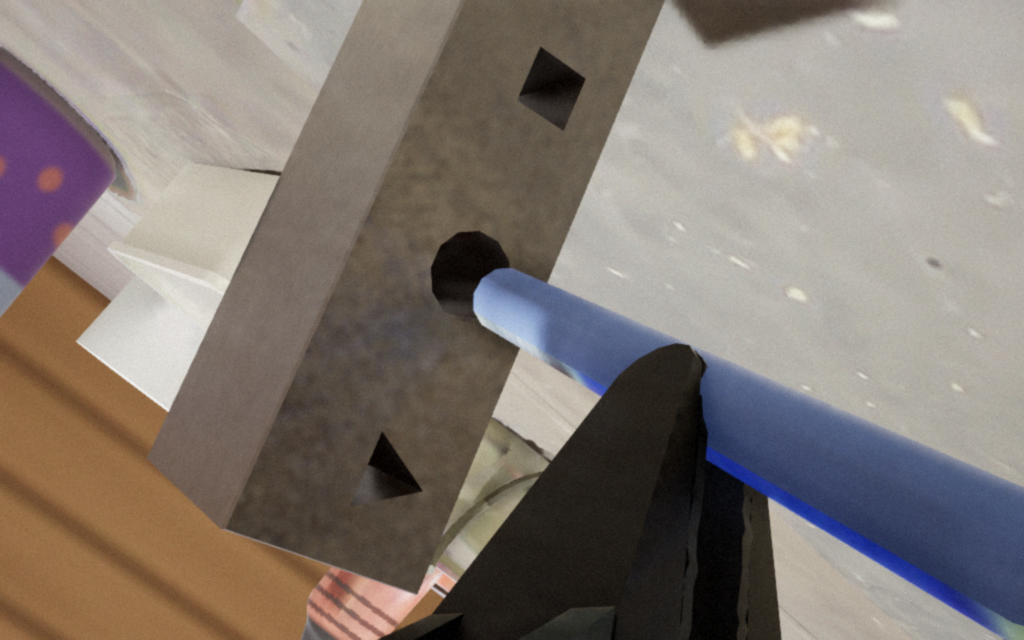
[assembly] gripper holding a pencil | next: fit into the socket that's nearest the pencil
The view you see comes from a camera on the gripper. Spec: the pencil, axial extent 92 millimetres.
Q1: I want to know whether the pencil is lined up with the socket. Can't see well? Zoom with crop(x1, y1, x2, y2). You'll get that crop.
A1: crop(330, 100, 670, 440)
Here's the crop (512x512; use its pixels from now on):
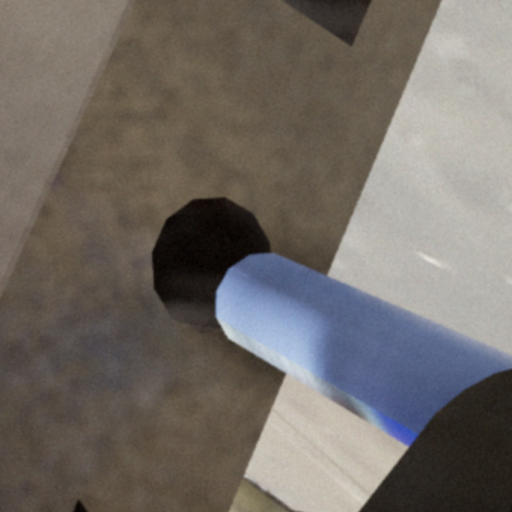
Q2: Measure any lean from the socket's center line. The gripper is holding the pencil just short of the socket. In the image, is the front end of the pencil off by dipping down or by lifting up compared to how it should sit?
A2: up
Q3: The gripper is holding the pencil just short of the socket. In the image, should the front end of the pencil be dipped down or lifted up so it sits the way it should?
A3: down
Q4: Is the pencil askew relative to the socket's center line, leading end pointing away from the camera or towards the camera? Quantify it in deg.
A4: 6° away
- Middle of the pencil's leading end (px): (261, 301)
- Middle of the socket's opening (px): (213, 265)
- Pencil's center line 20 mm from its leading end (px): (367, 355)
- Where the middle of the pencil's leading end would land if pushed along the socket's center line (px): (213, 297)
